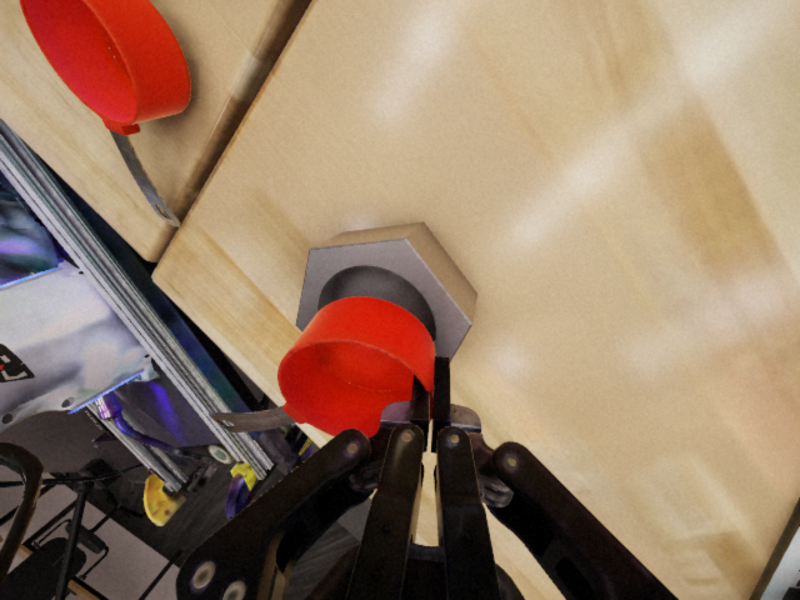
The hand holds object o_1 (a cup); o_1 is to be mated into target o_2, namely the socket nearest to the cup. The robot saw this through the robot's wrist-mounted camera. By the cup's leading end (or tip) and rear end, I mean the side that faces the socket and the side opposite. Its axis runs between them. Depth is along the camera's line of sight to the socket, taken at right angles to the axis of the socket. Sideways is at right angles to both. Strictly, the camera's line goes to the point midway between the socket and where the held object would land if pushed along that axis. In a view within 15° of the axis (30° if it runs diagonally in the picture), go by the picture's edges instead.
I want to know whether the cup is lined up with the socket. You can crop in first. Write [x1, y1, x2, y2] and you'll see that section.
[220, 190, 440, 410]
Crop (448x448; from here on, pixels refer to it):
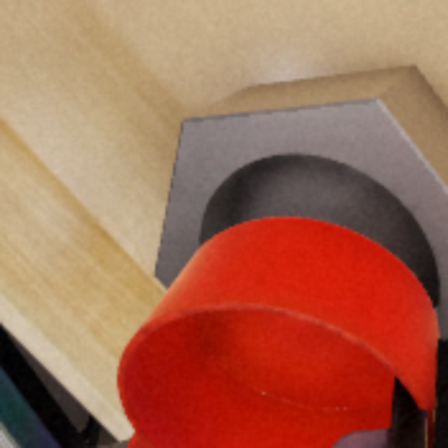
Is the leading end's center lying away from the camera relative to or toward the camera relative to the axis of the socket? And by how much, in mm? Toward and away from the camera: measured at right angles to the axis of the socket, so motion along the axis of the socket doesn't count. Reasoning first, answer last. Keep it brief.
Leading end at [309, 320], socket at [313, 275]
Gap along the axis ≈ 11.0 mm
Pushed straight in, it lands at [323, 298]
Its miss has a component of 13.1 px away from the camera
Scale that way ≈ 2.75 px/mm
Offset = 13.1 / 2.75 = 4.8 mm
So: Away, 4.8 mm
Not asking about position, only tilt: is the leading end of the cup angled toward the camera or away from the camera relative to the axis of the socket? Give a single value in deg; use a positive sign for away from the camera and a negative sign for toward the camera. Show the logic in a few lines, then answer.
Leading end at [309, 320]
30 mm back along its center line: [278, 409]
If it were straight, that would be at [260, 394]
The difference has a component of 4.0 px away from the camera
At about 2.95 px/mm, that's 4.0 / 2.95 = 1.4 mm
Its rear end leans asin(1.4 / 30) = 3° that way, so its leading end points toward the camera
So: -3
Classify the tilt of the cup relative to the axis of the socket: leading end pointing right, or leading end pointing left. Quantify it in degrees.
Left, 11°
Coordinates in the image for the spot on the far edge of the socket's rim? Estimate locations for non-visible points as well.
[262, 351]
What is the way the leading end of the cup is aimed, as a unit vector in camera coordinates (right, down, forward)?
[0.16, -0.56, 0.81]
